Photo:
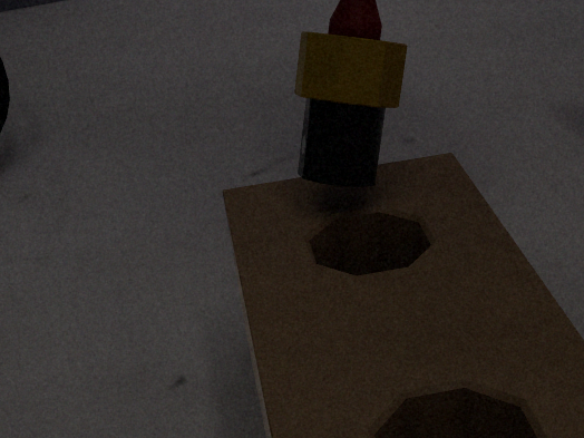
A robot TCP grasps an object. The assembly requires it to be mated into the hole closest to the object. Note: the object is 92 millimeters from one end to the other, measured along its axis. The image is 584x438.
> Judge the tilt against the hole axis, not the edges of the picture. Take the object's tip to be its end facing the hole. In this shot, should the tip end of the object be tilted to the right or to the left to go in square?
It should be tilted to the right.
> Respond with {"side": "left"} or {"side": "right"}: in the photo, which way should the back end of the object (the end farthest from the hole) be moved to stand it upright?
{"side": "left"}
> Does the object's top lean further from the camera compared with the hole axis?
Yes
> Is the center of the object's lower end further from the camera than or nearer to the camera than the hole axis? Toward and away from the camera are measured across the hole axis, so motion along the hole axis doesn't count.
Further
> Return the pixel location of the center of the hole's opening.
(368, 238)
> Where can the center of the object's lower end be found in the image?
(335, 180)
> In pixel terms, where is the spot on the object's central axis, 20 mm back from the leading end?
(347, 86)
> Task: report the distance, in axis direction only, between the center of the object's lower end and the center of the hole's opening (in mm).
6.5
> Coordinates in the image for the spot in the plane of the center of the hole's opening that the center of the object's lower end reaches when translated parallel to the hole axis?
(338, 206)
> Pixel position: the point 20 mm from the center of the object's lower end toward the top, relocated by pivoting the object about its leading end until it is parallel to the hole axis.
(328, 93)
